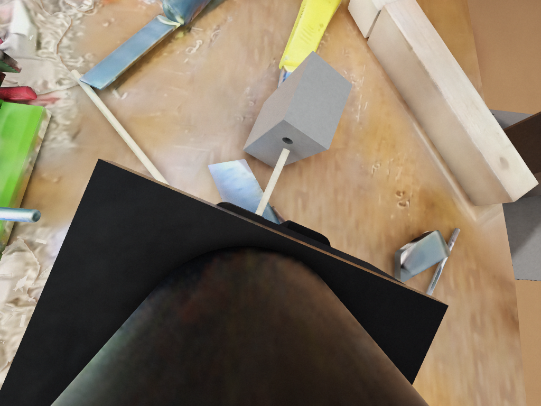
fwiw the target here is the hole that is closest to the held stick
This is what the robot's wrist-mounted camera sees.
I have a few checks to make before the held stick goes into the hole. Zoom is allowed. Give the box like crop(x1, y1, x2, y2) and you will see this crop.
crop(220, 110, 320, 210)
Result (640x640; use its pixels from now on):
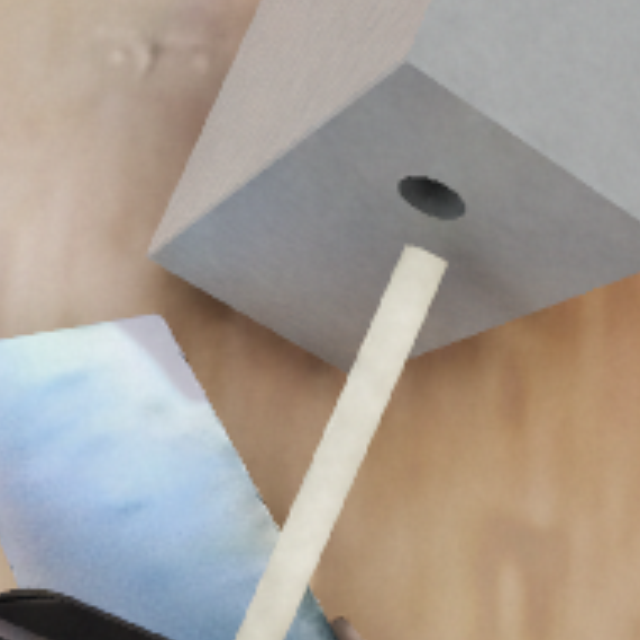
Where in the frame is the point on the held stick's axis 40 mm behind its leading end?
(274, 607)
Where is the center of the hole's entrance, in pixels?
(431, 198)
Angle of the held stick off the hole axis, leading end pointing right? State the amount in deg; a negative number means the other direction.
+1
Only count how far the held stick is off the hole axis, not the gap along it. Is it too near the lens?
No
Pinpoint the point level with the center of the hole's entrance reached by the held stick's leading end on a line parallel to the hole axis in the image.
(434, 234)
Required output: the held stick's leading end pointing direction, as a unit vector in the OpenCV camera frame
[0.40, -0.91, -0.09]
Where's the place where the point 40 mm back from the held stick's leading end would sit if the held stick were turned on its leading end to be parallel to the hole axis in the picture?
(282, 606)
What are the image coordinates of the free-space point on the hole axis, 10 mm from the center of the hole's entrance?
(395, 285)
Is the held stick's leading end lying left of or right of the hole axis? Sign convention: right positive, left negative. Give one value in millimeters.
+2
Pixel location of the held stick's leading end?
(426, 255)
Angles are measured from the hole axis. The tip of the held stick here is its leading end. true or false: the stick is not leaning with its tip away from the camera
true
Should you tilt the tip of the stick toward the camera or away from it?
away
